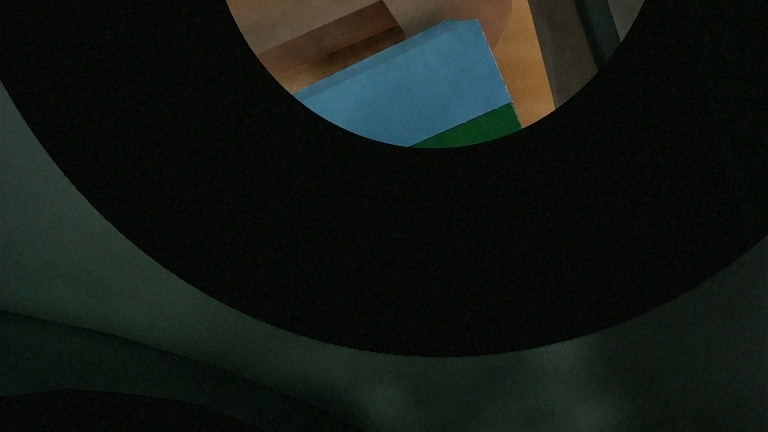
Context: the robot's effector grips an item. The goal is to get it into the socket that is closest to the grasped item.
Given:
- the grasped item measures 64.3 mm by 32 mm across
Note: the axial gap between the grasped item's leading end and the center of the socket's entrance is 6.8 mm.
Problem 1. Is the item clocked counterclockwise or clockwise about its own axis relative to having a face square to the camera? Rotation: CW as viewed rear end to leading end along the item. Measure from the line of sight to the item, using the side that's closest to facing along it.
counterclockwise
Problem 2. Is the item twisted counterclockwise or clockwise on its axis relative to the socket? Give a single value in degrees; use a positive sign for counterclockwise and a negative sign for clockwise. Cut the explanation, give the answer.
0
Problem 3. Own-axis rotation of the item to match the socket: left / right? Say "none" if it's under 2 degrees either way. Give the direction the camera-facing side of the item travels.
none
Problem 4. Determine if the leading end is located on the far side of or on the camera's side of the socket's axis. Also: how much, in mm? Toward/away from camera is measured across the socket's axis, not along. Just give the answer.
far side, 3 mm
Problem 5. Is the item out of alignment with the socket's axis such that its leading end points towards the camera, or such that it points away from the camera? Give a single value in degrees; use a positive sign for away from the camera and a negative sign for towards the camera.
10
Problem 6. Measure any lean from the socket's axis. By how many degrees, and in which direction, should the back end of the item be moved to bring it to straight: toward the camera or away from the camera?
10°, away from the camera
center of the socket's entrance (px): (268,91)
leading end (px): (351,103)
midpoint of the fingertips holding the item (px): (418,304)
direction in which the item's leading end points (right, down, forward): [-0.27, -0.89, 0.38]
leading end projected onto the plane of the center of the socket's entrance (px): (343,76)
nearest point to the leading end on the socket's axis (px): (275,119)
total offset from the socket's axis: 17 mm
